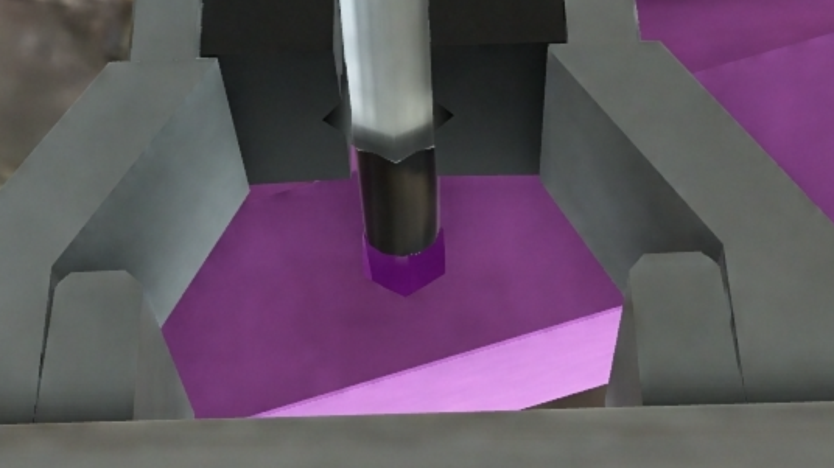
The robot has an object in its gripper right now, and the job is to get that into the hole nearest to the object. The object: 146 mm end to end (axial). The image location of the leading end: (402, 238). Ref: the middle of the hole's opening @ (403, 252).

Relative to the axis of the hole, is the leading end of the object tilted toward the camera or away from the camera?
toward

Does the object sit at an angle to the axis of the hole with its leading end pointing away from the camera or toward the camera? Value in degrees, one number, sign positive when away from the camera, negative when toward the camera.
-26.7

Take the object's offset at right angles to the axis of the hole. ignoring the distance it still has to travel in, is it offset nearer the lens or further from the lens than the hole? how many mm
nearer the lens, 7.6 mm

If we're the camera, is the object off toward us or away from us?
toward us

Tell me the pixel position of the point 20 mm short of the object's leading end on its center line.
(391, 62)

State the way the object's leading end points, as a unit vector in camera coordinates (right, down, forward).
[0.06, 0.78, 0.62]

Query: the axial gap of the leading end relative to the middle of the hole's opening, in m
0.0266 m

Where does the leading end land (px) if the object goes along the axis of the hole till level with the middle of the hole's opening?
(412, 320)

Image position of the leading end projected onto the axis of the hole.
(392, 160)
